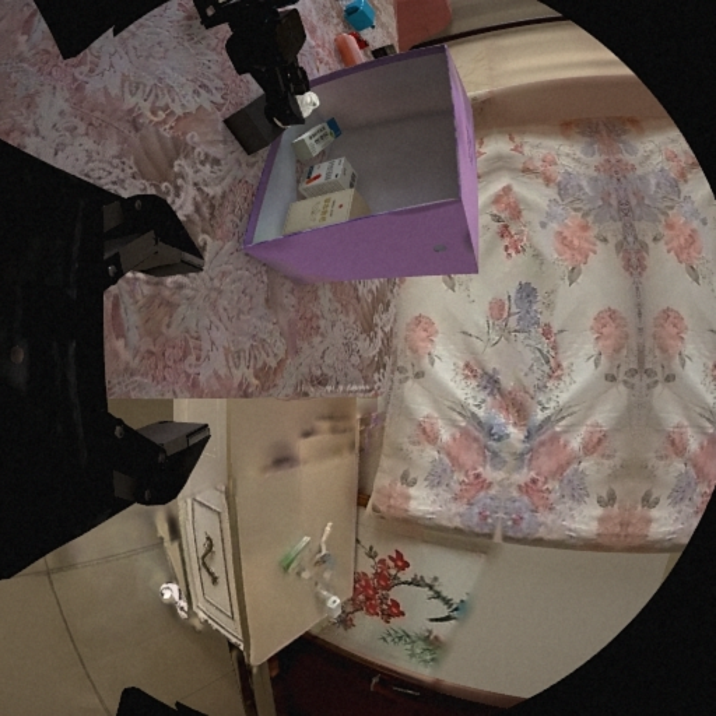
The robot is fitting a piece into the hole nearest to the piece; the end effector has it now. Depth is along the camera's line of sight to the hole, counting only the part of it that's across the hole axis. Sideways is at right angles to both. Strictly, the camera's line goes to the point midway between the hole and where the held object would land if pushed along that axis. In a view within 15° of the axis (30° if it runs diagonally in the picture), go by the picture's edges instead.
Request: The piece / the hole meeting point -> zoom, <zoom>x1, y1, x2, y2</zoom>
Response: <zoom>230, 40, 370, 180</zoom>
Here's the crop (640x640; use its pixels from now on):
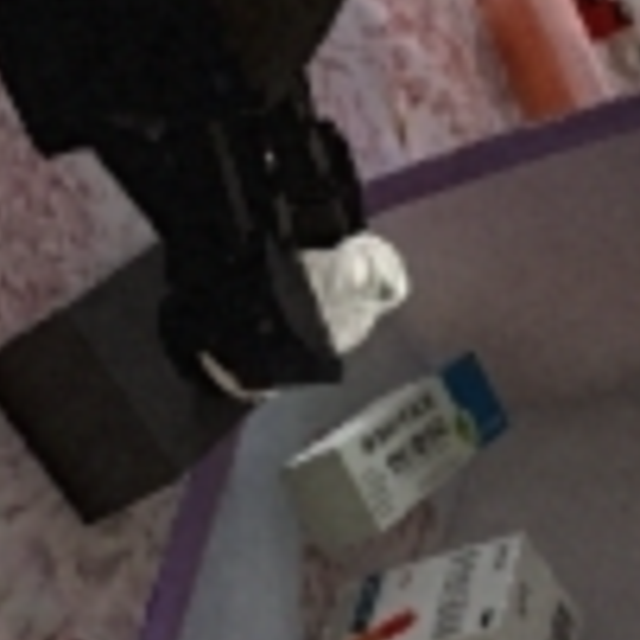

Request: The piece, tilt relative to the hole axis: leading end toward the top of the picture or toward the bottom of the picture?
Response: Down

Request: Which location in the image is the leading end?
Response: (234, 357)

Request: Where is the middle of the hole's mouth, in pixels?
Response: (203, 340)

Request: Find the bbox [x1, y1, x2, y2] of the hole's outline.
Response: [158, 285, 246, 395]

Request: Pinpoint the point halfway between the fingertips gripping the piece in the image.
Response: (308, 340)

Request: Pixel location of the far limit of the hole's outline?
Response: (236, 323)

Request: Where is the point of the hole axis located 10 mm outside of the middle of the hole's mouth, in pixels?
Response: (230, 325)

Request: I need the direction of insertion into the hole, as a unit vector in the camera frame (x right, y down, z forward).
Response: [-0.85, 0.00, 0.53]

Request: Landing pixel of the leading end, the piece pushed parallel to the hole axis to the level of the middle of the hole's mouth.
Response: (225, 362)

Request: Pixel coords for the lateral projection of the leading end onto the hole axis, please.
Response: (212, 335)
